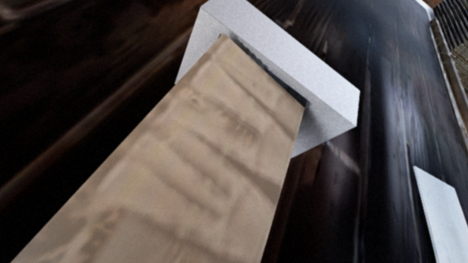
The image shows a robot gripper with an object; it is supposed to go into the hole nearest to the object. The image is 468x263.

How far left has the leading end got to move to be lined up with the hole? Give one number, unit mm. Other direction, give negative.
0.5

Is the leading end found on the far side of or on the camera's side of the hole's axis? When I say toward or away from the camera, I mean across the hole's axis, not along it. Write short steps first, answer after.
Leading end at (265, 73), hole at (264, 73)
Gap along the axis ≈ 5.5 mm
Pushed straight in, it lands at (268, 68)
Its miss has a component of 6.5 px towards the camera
Scale that way ≈ 1.41 px/mm
Offset = 6.5 / 1.41 = 4.6 mm
=> Camera's side

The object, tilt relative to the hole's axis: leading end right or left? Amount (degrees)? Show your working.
Leading end at (265, 73)
50 mm back along its center line: (231, 137)
If it were straight, that would be at (228, 136)
The difference has a component of 2.6 px right
At about 2.29 px/mm, that's 2.6 / 2.29 = 1.1 mm
Its rear end leans asin(1.1 / 50) = 1° that way, so its leading end points left
=> 1° left

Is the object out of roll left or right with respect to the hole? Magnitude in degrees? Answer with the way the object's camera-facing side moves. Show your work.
Across its leading end, its midline runs from (222, 34) to (303, 108)
Matched to the hole, that would run from (219, 39) to (308, 105)
So it's rolled about 7° right
=> 7° right
